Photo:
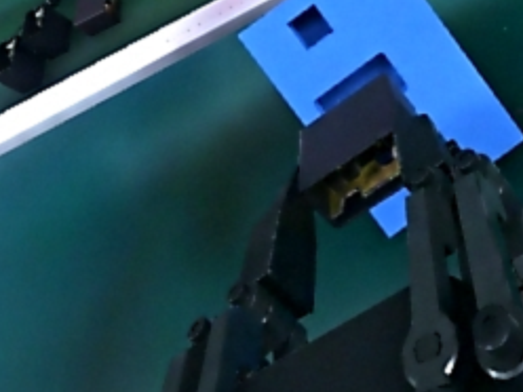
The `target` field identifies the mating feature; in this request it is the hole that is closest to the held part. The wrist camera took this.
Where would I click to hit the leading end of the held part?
(357, 118)

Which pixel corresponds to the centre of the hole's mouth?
(360, 95)

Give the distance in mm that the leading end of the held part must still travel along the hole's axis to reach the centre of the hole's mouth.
Can't tell exactly from nearly end-on: roughly 38 to 66 mm. A side view would settle it.

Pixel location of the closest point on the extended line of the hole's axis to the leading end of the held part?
(363, 121)

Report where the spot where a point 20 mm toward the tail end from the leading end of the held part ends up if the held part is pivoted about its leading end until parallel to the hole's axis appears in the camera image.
(357, 131)

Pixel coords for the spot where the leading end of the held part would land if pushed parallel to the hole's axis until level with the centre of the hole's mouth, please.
(356, 93)

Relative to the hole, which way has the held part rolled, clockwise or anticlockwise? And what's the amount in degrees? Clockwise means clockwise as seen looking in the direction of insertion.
1° anticlockwise

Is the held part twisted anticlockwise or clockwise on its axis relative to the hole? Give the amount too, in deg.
1° anticlockwise

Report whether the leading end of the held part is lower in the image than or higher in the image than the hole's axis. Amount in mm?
1.4 mm higher

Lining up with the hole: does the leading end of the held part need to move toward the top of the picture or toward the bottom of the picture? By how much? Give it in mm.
1.4 mm down

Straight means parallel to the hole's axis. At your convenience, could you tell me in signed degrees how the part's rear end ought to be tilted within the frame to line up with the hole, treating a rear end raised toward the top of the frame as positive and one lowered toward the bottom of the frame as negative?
+20°

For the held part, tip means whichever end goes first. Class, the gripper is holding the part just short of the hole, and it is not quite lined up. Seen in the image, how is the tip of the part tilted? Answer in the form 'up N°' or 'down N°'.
up 20°

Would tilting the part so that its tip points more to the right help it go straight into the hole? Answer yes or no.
yes

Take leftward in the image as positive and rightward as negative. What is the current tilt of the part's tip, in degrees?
5°

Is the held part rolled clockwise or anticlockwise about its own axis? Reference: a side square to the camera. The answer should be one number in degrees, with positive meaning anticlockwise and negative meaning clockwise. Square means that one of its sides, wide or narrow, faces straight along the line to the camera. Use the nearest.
28
